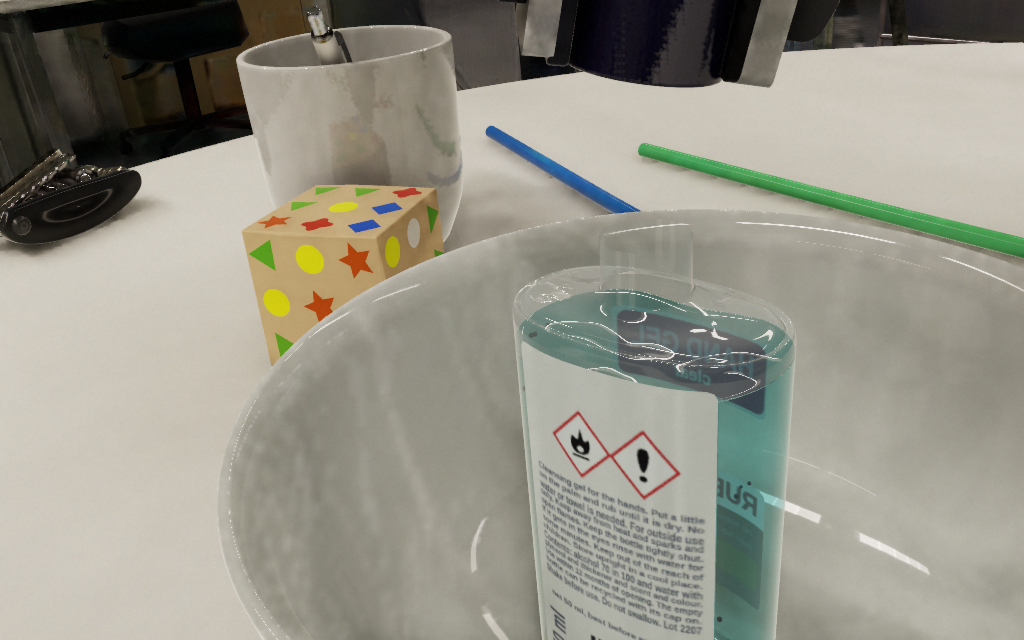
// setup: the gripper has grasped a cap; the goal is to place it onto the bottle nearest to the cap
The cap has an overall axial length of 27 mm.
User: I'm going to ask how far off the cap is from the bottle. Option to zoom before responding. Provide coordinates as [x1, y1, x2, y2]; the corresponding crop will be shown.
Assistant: [470, 0, 980, 510]
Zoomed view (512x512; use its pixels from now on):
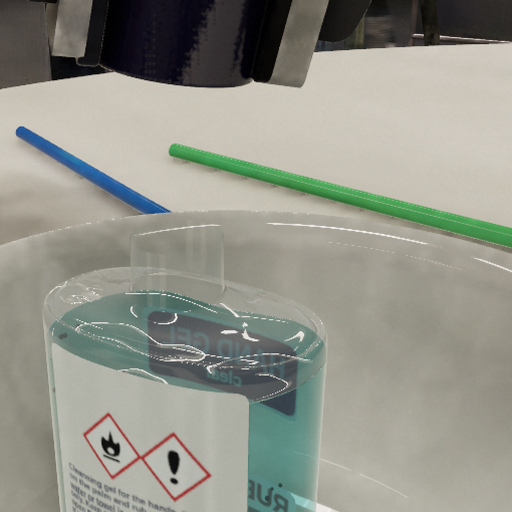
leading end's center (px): (172, 68)
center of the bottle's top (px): (175, 289)
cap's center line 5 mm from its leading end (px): (178, 33)
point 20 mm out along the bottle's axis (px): (173, 172)
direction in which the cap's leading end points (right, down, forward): [-0.10, 0.88, 0.46]
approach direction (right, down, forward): [0.08, 0.89, 0.45]
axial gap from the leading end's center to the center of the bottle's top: 36 mm
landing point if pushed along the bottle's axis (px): (176, 288)
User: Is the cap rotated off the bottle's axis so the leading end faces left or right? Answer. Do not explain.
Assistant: left
